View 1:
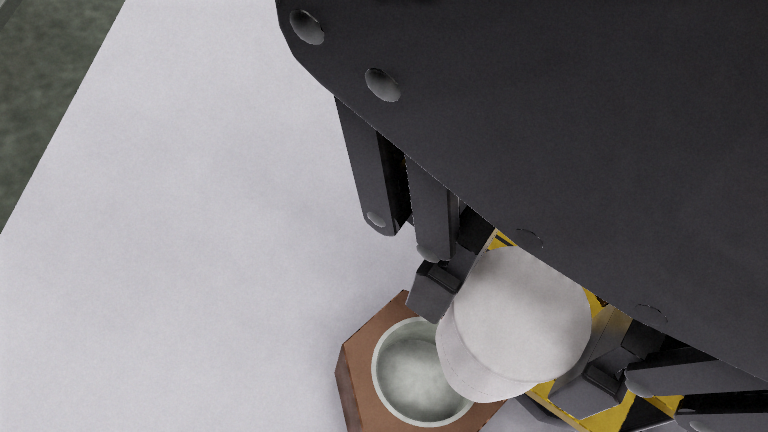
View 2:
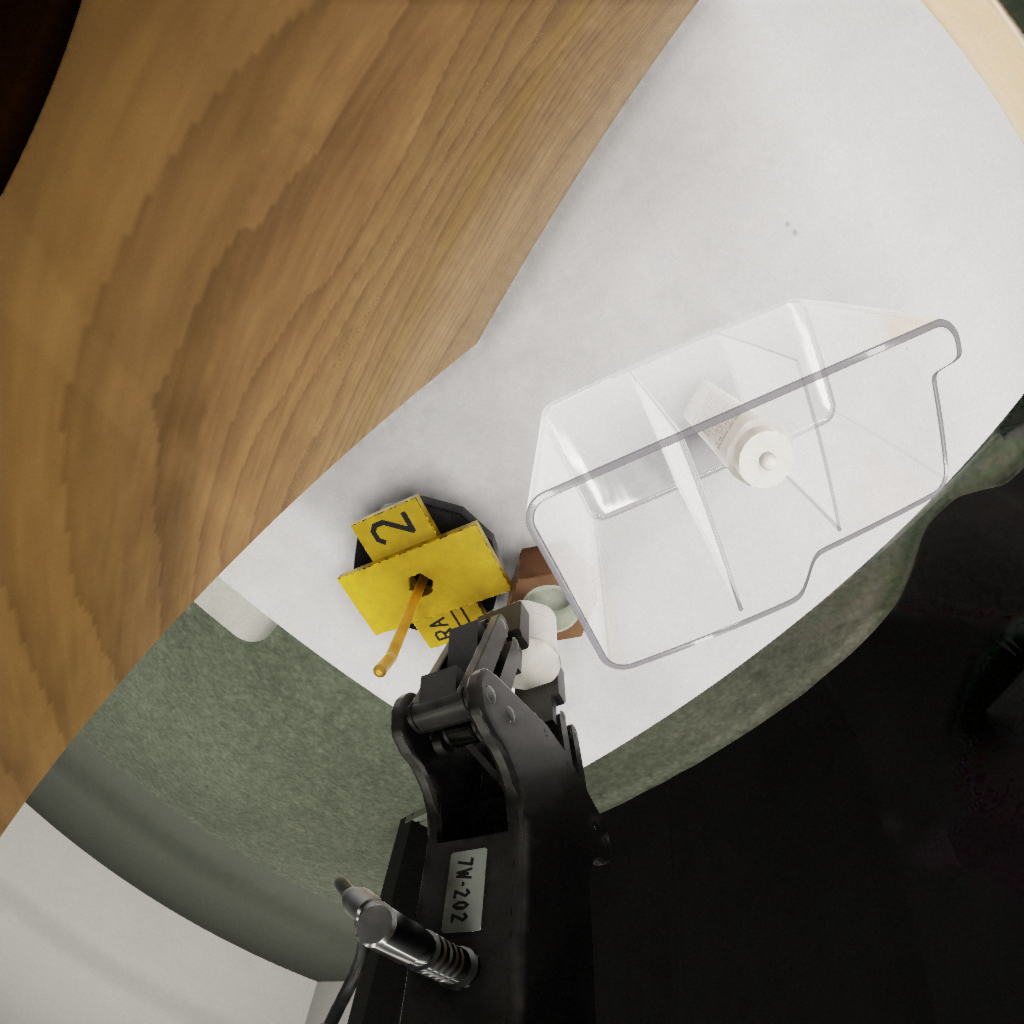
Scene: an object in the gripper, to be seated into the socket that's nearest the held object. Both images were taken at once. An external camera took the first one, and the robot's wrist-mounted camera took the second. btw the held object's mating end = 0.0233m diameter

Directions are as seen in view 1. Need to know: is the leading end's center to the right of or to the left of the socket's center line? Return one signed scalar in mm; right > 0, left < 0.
10

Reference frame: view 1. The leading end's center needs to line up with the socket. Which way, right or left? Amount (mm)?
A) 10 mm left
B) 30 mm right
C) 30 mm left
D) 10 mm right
A

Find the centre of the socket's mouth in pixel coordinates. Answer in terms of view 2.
(550, 609)

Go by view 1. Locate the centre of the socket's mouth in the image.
(426, 369)

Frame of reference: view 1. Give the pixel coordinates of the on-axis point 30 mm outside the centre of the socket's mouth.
(455, 330)

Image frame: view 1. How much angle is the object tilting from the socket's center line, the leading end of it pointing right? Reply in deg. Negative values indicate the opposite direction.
1

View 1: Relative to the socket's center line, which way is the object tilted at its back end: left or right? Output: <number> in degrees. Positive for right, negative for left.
-1

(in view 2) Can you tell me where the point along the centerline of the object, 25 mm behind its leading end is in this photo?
(525, 663)

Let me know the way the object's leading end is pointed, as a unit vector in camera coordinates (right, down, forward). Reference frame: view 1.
[-0.11, 0.45, 0.89]

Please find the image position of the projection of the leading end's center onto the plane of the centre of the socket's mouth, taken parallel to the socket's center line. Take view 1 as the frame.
(469, 368)

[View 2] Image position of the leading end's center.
(527, 623)

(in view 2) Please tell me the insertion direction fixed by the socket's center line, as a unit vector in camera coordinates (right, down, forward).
[0.08, -0.42, 0.90]

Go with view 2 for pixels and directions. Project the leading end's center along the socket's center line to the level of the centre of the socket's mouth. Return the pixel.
(529, 600)

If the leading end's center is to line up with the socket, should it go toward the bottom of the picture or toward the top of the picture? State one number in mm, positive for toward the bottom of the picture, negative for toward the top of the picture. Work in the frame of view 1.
1

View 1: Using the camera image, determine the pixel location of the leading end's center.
(487, 349)

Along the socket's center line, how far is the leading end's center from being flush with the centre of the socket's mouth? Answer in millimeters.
16 mm

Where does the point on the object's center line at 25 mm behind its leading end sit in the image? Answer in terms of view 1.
(521, 312)

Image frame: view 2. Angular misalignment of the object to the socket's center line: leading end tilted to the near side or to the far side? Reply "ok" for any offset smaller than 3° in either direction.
ok
